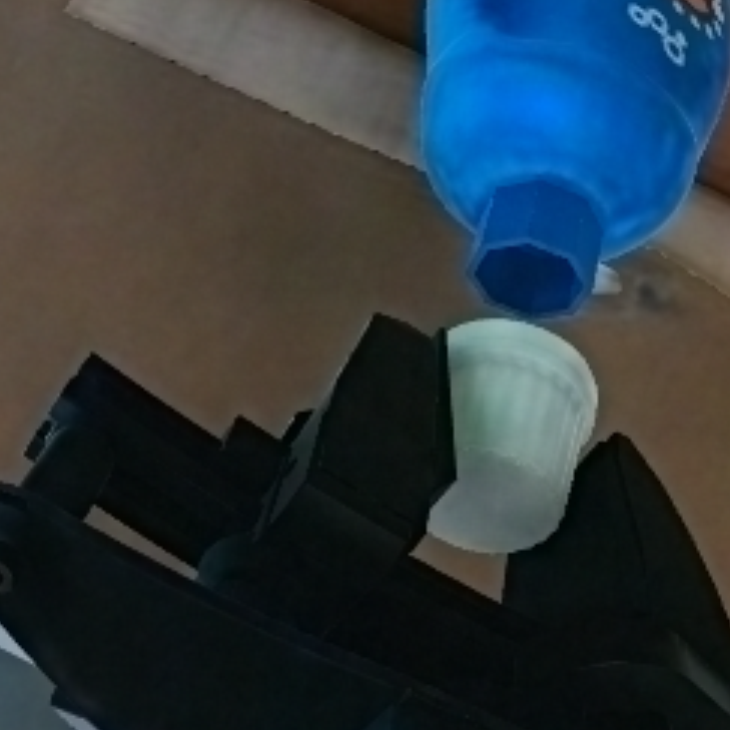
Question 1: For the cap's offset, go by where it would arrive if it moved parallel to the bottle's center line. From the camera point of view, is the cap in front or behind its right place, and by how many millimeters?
In front, 1.9 mm
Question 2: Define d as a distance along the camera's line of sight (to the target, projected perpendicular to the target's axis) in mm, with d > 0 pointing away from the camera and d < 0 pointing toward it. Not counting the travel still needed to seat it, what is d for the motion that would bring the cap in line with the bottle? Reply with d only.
1.9
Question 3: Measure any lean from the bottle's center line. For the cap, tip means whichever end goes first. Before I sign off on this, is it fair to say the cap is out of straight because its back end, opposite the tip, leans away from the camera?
No
